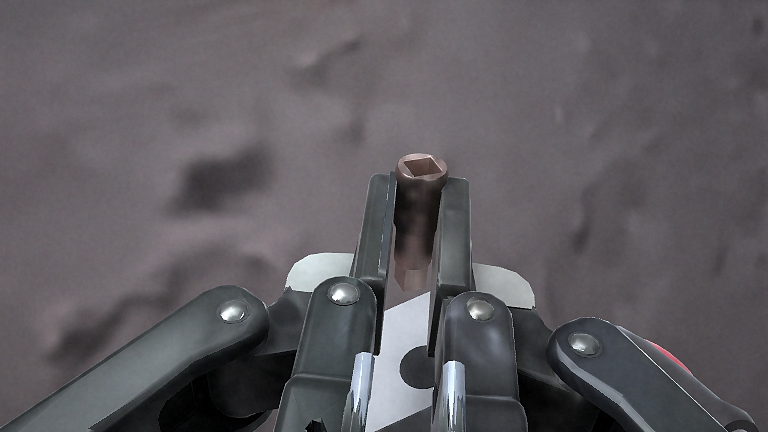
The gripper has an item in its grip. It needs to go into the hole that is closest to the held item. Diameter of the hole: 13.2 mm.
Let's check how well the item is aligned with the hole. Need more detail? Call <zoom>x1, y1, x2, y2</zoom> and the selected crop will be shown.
<zoom>200, 52, 580, 432</zoom>
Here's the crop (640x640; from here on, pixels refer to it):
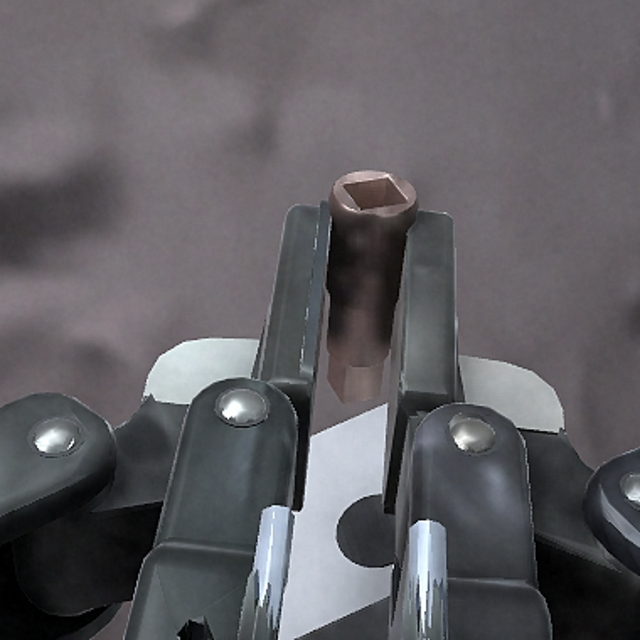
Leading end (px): (353, 388)
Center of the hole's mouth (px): (377, 530)
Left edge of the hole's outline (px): (336, 542)
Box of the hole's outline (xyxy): [335, 493, 420, 568]
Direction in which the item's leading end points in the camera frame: [-0.06, 0.81, 0.58]
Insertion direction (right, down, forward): [0.20, 0.69, 0.70]
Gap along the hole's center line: 21 mm
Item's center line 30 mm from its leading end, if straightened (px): (312, 244)
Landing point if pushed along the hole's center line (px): (376, 472)
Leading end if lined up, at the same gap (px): (353, 448)
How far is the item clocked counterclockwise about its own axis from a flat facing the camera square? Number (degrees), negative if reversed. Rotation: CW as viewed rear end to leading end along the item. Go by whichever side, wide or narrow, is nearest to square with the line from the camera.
+27
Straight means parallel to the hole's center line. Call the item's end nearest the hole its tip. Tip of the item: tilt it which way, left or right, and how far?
17° to the right
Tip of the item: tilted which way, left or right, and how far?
17° to the left
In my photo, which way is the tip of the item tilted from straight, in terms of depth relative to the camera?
Toward the camera
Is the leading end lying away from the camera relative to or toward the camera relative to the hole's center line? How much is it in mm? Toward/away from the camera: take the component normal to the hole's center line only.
Away, 10 mm
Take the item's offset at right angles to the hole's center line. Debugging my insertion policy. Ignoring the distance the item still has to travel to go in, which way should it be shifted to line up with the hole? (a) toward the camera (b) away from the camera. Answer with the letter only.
a
